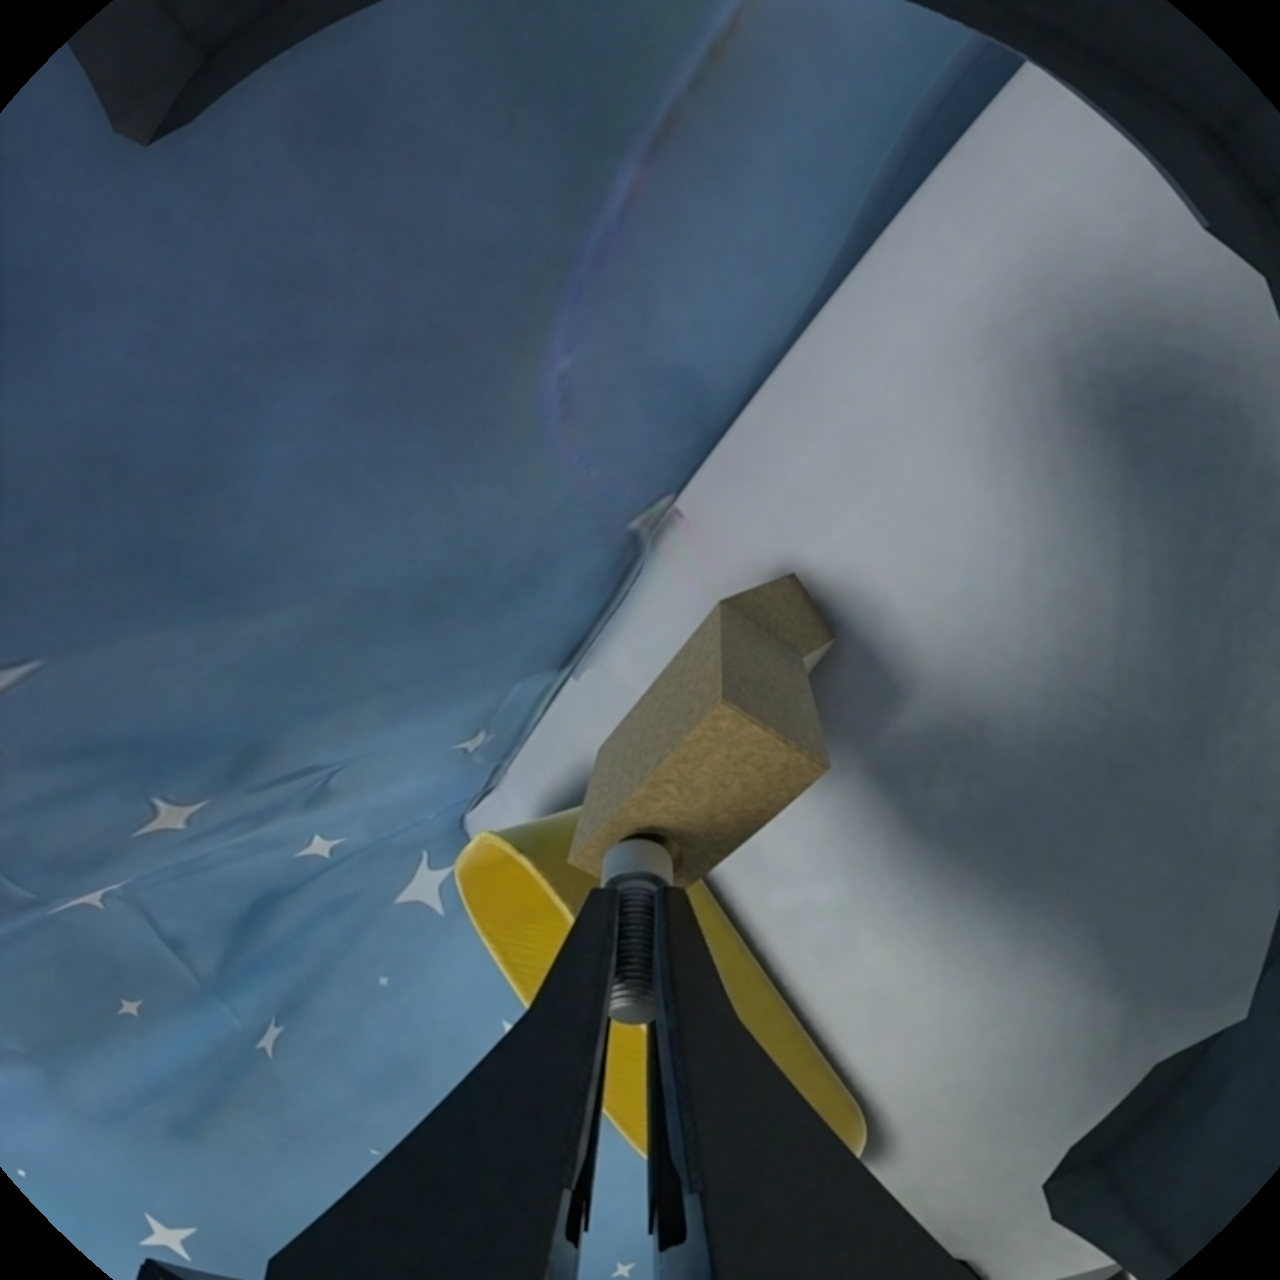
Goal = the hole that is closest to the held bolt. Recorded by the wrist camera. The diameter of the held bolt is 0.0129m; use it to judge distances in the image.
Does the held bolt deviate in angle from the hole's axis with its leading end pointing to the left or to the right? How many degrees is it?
5.3° left
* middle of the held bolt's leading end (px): [637, 860]
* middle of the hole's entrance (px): [648, 856]
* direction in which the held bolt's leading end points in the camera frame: [0.02, -0.46, 0.89]
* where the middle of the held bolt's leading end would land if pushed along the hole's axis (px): [640, 845]
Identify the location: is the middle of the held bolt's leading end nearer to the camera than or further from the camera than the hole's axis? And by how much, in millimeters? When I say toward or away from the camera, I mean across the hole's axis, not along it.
2.8 mm nearer
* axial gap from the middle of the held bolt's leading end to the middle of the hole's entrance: 3.8 mm
